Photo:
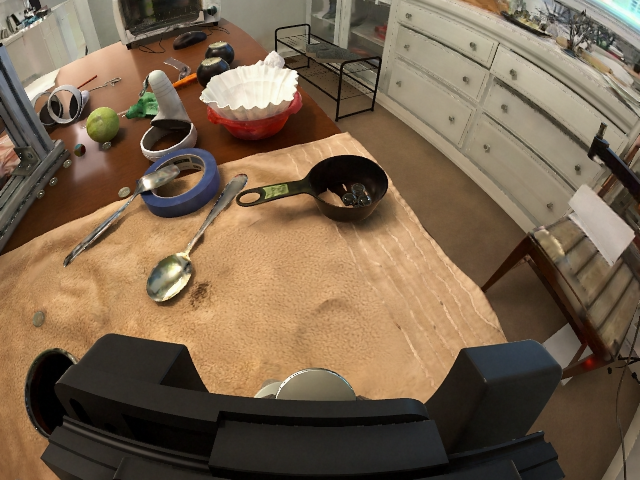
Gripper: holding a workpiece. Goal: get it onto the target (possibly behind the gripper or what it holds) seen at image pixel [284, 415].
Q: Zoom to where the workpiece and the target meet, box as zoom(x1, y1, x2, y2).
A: zoom(190, 240, 430, 480)
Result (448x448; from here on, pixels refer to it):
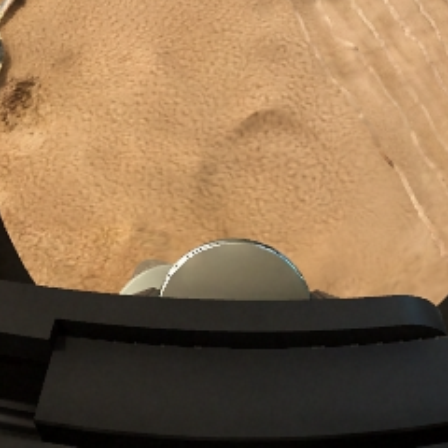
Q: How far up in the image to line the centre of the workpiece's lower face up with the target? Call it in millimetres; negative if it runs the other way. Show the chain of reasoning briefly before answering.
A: Leading end at (234, 312), target at (175, 327)
Gap along the axis ≈ 4.2 mm
Pushed straight on, it lands at (234, 313)
Its miss has a component of 14.7 px up in the image
Scale that way ≈ 3.32 px/mm
Offset = 14.7 / 3.32 = 4.4 mm
Answer: -4.4
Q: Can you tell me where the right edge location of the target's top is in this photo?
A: (243, 328)
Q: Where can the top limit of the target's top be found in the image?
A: (177, 262)
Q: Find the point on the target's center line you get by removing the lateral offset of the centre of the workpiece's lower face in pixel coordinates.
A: (174, 326)
